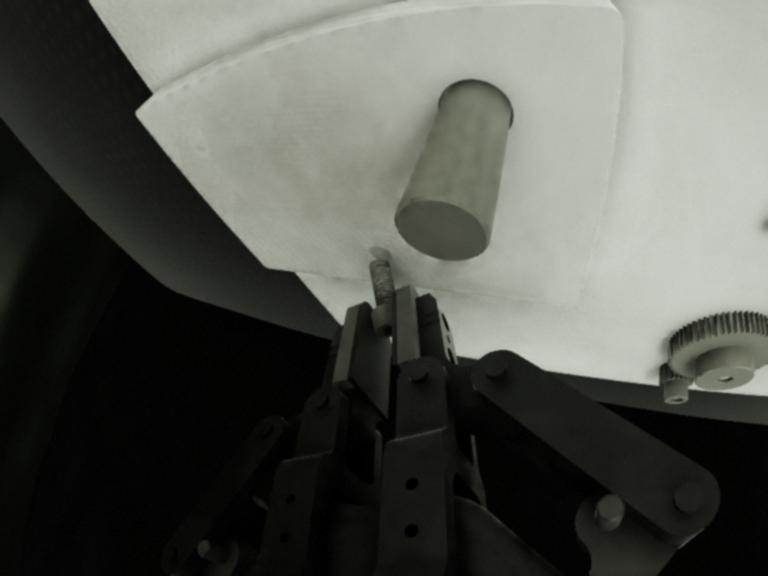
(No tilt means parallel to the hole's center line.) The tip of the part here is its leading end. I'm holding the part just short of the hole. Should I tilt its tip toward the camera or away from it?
Toward the camera.
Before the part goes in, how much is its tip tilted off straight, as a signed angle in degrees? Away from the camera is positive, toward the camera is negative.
+10°
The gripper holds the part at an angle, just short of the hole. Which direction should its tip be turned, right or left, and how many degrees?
Right, 27 degrees
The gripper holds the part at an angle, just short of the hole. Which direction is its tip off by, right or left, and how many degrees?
Left, 27 degrees
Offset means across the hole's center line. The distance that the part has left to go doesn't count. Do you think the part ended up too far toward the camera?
No
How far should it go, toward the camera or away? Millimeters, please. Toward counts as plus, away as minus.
+3.2 mm
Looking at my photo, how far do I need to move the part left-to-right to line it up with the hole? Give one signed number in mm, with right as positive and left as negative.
-1.0 mm
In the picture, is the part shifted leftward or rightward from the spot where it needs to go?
It's shifted rightward.
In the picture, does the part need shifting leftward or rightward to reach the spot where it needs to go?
It needs shifting leftward.
